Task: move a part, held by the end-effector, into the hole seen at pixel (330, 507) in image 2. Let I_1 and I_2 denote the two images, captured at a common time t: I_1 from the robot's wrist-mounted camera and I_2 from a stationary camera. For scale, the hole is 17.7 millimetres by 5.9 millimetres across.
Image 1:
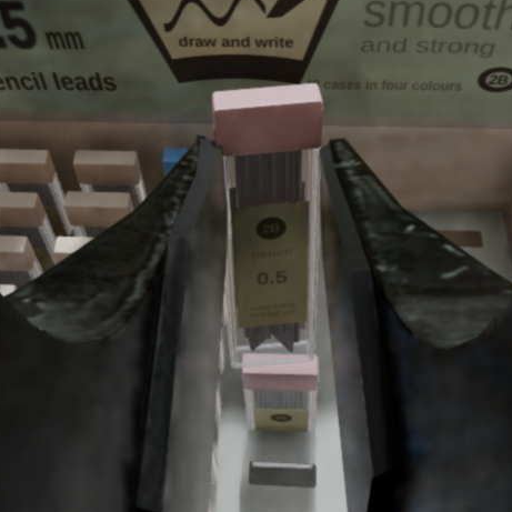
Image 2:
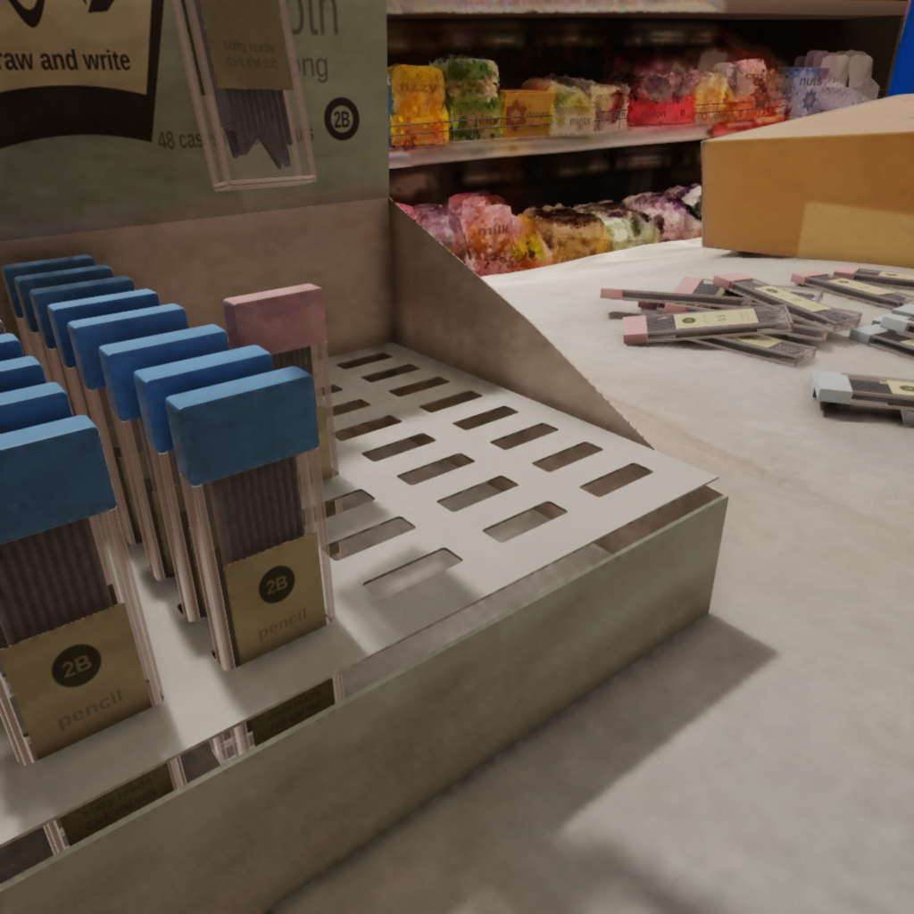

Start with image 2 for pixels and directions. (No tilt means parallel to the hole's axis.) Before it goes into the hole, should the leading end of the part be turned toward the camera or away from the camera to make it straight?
away
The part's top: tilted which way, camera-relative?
Away from the camera.
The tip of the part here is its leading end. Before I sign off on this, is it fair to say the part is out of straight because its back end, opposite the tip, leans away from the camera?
Yes
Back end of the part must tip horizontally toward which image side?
Right
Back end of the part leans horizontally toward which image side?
Left
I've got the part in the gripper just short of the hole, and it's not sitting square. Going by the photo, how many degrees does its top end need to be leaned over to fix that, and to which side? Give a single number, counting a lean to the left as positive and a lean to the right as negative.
-5°
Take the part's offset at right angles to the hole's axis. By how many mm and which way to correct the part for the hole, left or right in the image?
5.1 mm right
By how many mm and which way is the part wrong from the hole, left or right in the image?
5.1 mm left
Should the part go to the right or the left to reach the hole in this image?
The right
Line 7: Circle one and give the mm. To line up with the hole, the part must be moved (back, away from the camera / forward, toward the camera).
Forward, toward the camera, 6.0 mm
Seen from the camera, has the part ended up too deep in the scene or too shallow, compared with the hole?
Too deep
